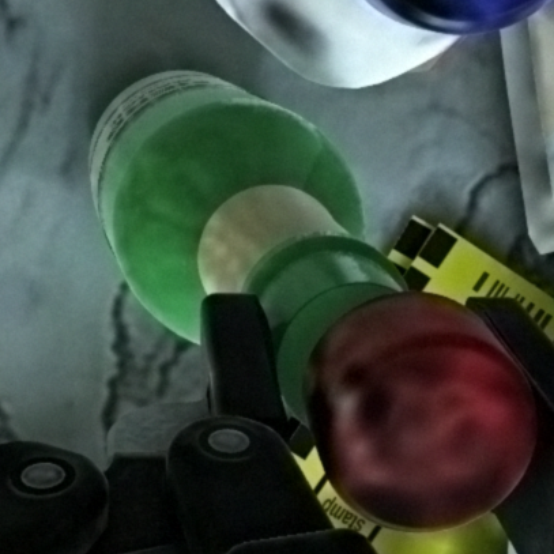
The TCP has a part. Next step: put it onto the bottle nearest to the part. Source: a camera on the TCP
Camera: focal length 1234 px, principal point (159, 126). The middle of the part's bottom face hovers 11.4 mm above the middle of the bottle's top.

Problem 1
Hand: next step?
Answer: Swing the part's back end 8° toward the top of the picture, pivoting on its leading end. Move the part 2.6 mm to the left and 1.0 mm toward the bottom of the picture. Then guide it straight on.
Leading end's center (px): (402, 385)
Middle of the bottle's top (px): (358, 364)
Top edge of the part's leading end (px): (409, 290)
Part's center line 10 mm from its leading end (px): (426, 427)
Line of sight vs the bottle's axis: 22°
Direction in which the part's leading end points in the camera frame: [-0.08, -0.26, 0.96]
